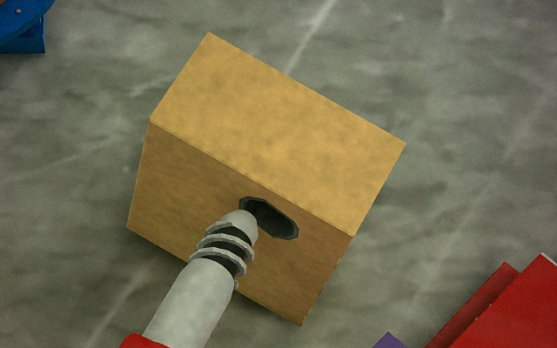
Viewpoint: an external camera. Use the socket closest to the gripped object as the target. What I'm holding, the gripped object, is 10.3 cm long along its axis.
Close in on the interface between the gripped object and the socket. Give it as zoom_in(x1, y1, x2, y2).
zoom_in(120, 38, 430, 348)
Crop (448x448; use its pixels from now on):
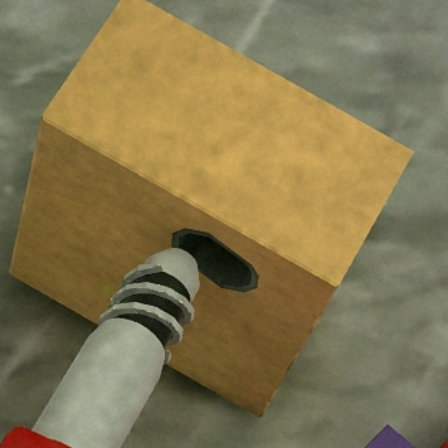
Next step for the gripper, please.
Swing the gripped object's back end 12° away from the camera, pivoting on its leading end. Move the gripped object 0.0053 m right and 0.0018 m away from the camera. Then slide it straight in.
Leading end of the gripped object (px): (181, 260)
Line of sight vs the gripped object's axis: 53°
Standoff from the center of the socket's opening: 0.0043 m
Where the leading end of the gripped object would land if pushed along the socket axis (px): (192, 242)
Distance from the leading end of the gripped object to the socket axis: 0.0056 m
